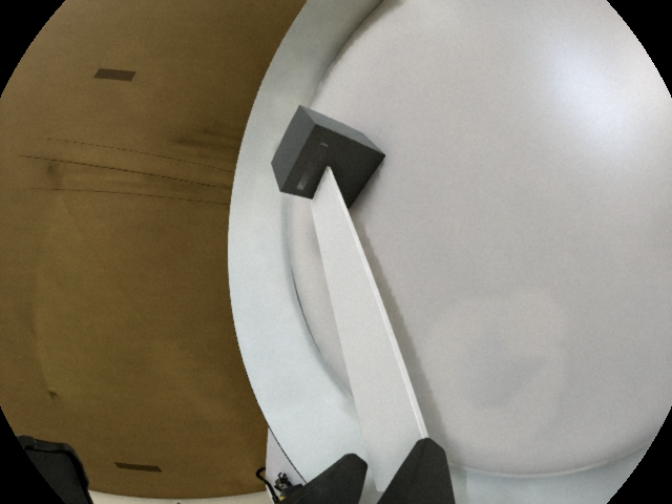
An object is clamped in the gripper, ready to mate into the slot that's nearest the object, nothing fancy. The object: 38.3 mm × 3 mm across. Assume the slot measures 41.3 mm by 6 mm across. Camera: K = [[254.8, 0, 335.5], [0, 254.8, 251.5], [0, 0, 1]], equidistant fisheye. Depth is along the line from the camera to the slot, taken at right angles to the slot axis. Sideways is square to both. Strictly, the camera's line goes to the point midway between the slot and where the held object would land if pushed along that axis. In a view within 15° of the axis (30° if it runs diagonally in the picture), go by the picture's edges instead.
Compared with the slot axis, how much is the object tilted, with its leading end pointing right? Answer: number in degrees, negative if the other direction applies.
+6

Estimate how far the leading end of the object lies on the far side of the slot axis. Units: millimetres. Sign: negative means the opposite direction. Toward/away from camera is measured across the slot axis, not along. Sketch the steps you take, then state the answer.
Leading end at (319, 185), slot at (311, 167)
Gap along the axis ≈ 1.2 mm
Pushed straight in, it lands at (319, 185)
Its miss has a component of 19.2 px to the far side
Scale that way ≈ 0.98 px/mm
Offset = 19.2 / 0.98 = 19.6 mm
Answer: +19.6

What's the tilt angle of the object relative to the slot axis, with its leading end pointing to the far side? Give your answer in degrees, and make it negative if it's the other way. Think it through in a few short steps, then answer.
If it were straight, the object would be seen about 39° from end-on
It's seen about 31° from end-on
Its back end leans 39 - 31 = 8° to the near side, so its leading end points to the far side
Answer: +8

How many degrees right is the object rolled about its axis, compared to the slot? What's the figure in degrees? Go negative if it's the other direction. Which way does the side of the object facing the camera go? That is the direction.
-6

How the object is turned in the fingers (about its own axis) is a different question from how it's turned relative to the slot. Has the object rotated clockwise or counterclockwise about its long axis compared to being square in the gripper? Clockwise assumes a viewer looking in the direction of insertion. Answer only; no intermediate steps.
Counterclockwise

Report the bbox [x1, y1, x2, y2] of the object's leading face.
[310, 166, 330, 204]

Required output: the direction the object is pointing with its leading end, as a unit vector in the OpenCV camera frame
[-0.19, -0.69, 0.70]

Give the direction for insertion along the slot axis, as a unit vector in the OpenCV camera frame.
[-0.34, -0.73, 0.59]

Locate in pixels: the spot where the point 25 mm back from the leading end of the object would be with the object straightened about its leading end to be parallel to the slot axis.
(329, 203)
